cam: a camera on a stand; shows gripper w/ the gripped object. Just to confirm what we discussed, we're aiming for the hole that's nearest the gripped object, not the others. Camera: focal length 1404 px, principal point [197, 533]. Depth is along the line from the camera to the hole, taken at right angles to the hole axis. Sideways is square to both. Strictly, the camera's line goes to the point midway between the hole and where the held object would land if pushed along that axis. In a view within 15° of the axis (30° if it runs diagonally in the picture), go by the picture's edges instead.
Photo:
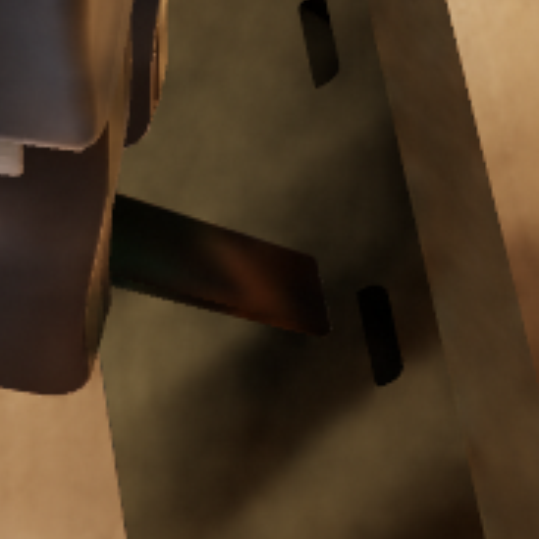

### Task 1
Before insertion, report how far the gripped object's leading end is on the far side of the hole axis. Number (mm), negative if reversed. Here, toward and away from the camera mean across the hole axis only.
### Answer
2
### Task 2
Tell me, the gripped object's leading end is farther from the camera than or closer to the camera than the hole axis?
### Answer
Farther
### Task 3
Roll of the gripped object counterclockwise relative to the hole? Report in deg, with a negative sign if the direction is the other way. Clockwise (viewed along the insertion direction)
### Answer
1
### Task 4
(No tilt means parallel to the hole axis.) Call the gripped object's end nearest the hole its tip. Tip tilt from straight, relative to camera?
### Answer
5° toward the camera.
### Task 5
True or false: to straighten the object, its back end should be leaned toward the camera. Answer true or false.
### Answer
true
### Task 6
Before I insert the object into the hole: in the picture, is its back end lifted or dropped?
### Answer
Dropped
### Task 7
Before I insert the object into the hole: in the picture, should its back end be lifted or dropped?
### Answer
Lifted
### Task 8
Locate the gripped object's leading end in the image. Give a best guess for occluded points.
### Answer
[322, 296]
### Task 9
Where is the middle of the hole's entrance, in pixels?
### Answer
[380, 333]
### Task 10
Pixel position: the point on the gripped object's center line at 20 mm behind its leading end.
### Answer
[160, 250]
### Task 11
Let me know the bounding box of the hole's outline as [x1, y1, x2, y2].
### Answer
[357, 284, 403, 386]
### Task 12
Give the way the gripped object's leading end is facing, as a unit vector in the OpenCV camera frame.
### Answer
[0.72, 0.07, 0.69]
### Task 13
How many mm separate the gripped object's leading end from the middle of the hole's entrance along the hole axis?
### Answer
8 mm
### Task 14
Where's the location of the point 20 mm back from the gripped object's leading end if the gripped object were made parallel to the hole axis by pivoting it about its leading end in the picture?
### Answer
[178, 239]
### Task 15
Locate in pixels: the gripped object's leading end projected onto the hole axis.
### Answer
[332, 315]
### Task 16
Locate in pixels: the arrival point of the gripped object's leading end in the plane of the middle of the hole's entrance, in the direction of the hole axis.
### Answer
[369, 315]
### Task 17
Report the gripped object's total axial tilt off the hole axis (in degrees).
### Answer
6°
